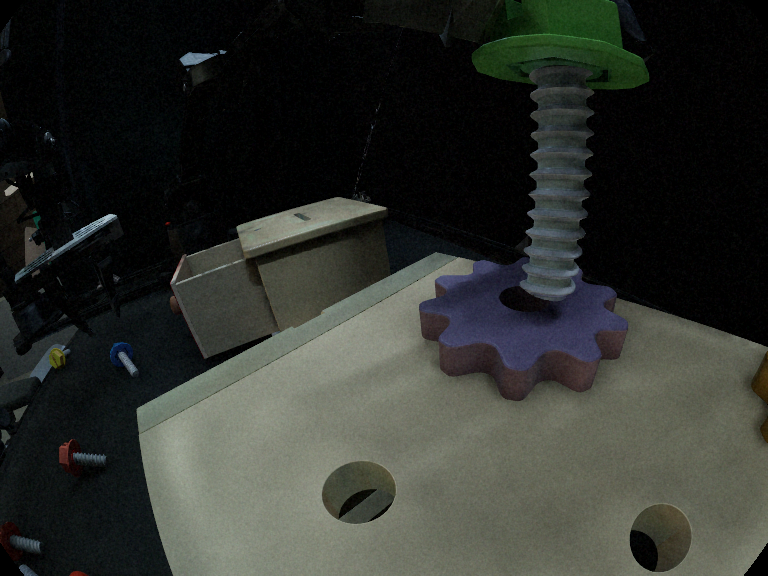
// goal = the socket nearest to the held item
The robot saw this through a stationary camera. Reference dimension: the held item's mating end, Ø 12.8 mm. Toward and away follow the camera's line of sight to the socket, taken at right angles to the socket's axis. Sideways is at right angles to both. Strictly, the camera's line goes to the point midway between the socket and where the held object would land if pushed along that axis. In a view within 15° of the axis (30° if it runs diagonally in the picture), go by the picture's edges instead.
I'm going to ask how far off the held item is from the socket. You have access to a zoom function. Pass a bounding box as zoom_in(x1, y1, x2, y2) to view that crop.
zoom_in(430, 90, 750, 410)
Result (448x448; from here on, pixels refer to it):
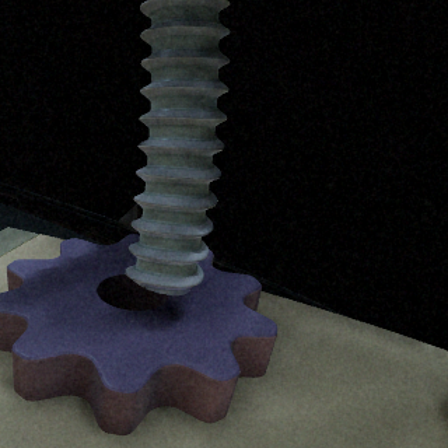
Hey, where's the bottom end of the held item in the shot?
(158, 283)
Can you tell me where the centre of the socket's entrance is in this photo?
(133, 290)
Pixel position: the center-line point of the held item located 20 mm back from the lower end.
(174, 157)
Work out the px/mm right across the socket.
5.4
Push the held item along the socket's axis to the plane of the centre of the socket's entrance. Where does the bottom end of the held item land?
(154, 313)
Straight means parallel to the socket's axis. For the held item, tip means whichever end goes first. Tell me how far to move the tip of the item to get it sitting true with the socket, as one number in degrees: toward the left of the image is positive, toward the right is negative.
-4.5°
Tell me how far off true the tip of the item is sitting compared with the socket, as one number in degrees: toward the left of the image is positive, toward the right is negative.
4.5°
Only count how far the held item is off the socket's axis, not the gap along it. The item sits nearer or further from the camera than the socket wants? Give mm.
Nearer, 7.2 mm.
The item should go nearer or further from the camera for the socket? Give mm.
Further, 7.2 mm.
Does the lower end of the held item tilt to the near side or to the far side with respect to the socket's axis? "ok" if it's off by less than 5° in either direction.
ok
